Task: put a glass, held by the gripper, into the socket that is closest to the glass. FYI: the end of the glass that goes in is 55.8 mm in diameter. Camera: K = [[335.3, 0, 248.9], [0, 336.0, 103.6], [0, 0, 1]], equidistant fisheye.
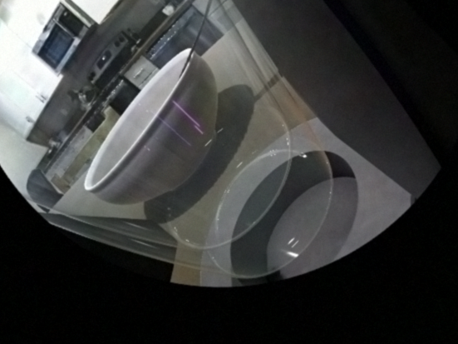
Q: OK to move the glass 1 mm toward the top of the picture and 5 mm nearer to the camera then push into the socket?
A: No. That move goes the wrong way. Swing the glass's tail end 8° further from the camera, pivoting on its leading end. Move the glass 1 mm toward the top of the picture and 5 mm further from the camera. Then push it straight in.
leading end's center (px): x=263, y=203
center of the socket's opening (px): x=287, y=218
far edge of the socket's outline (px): x=251, y=193
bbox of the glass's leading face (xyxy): [206, 138, 334, 279]
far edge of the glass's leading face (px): x=226, y=177
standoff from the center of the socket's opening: 15 mm
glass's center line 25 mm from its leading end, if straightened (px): x=203, y=160
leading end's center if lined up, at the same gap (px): x=257, y=197
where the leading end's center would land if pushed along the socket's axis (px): x=293, y=224
